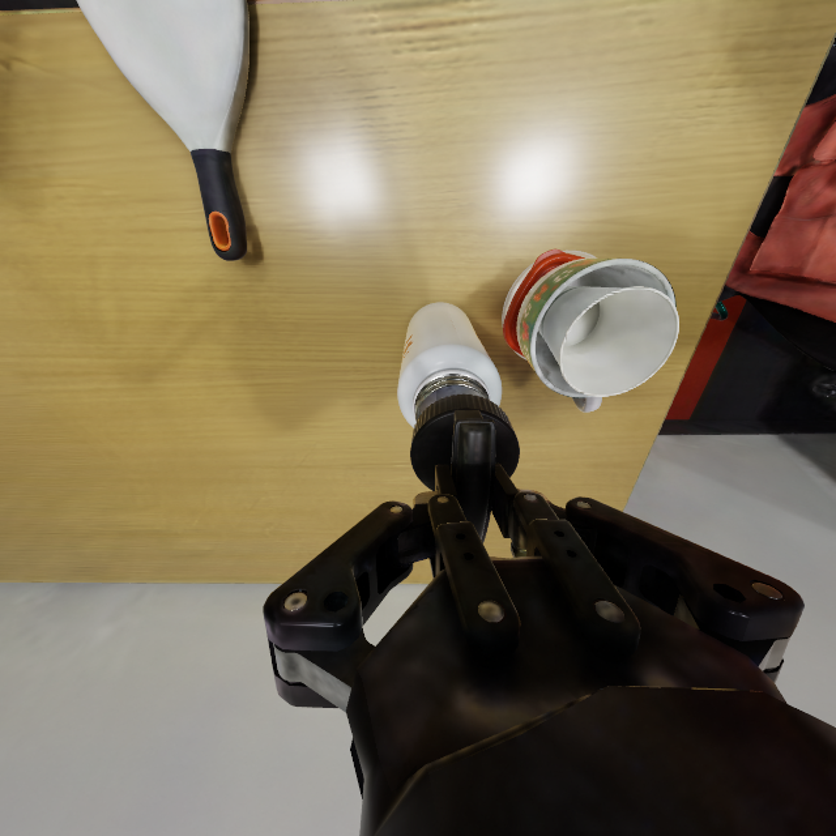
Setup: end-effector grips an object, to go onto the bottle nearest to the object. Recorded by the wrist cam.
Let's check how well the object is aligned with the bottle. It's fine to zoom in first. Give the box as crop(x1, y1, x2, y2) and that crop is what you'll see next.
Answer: crop(320, 310, 560, 550)
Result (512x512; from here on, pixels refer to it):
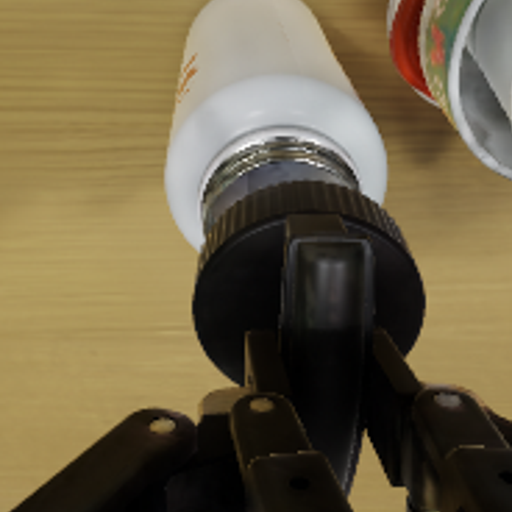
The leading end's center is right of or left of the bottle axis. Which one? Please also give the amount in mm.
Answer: Right, 3.1 mm
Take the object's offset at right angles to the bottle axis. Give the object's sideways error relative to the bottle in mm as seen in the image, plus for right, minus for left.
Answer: +3.1 mm
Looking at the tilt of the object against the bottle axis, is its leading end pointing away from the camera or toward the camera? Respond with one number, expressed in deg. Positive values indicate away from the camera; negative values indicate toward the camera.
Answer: 3
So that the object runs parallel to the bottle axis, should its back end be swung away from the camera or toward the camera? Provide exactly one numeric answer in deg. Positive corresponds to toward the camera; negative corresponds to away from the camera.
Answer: -3
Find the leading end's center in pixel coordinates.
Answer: (301,275)
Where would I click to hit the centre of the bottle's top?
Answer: (284,231)
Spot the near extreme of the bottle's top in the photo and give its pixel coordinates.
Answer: (271,157)
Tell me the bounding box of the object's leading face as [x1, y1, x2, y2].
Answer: [197, 178, 408, 358]
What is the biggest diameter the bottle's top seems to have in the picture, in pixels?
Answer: 163 px
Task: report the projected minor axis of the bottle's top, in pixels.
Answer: 139 px
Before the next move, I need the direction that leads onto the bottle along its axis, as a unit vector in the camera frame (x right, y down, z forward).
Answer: [0.02, -0.50, 0.86]
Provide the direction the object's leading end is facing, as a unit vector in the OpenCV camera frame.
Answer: [0.05, -0.47, 0.88]
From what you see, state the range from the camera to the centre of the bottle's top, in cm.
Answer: 23.8 cm
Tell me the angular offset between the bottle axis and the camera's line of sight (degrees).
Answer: 31 deg
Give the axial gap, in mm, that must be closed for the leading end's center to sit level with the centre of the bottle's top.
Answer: 28.6 mm
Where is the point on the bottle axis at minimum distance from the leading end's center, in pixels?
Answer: (292,276)
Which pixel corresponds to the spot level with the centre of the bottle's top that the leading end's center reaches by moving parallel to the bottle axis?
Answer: (293,230)
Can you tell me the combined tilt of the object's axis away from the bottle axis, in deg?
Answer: 3 deg
